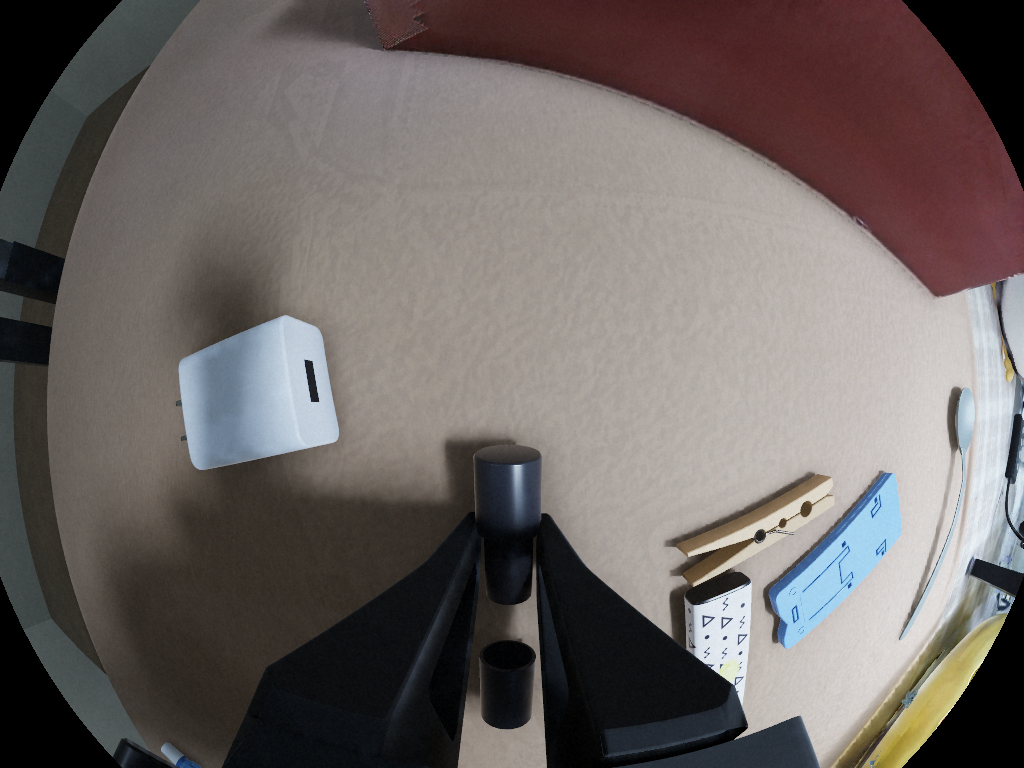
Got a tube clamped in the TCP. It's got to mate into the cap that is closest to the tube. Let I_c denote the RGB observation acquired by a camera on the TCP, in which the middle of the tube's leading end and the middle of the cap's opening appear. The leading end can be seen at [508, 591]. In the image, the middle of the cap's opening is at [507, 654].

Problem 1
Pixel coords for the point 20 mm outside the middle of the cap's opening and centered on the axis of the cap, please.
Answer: [508, 604]
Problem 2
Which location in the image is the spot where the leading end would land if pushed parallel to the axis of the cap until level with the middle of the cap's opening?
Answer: [507, 651]
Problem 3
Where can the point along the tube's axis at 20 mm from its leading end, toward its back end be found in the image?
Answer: [508, 534]
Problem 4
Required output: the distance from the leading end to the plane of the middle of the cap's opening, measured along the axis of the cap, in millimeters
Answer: 23
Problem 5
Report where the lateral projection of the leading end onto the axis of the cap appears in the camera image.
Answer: [509, 594]
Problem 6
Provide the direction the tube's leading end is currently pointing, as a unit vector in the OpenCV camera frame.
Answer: [0.00, 0.99, 0.10]
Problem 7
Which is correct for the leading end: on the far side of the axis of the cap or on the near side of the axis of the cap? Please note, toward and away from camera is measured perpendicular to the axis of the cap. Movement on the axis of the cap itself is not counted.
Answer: Far side
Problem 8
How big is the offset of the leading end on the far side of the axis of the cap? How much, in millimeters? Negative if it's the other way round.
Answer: 2
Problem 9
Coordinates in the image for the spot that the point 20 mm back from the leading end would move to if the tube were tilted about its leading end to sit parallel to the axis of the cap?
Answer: [510, 530]
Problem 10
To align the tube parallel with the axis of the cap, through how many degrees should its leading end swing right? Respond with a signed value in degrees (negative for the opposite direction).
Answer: -1
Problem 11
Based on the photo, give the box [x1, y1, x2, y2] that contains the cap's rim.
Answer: [482, 641, 532, 669]
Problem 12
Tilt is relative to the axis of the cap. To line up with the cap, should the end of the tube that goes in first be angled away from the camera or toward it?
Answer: toward
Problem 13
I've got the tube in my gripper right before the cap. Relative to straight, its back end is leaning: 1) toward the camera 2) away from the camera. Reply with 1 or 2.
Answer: 1
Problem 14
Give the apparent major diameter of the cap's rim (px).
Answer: 50
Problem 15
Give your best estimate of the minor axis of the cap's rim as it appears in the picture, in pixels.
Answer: 28
